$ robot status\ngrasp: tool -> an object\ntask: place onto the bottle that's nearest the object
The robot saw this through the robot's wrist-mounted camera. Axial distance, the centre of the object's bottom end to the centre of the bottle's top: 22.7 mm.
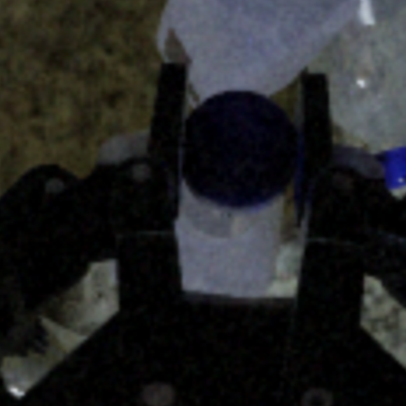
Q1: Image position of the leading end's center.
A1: (237, 160)
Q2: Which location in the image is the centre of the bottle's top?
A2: (223, 194)
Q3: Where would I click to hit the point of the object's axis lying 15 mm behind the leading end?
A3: (238, 150)
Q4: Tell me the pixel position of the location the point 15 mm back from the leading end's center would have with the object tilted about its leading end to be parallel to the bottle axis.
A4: (248, 151)
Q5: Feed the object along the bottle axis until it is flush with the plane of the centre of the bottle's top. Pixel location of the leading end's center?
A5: (224, 171)
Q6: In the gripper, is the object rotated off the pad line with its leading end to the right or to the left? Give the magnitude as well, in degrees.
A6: 1° right
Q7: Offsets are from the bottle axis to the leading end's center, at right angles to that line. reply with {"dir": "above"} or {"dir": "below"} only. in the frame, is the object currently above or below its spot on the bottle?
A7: {"dir": "above"}
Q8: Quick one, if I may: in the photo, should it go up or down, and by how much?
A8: Down, 7 mm
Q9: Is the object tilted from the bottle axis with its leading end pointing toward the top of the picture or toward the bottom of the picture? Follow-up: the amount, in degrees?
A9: 1° down
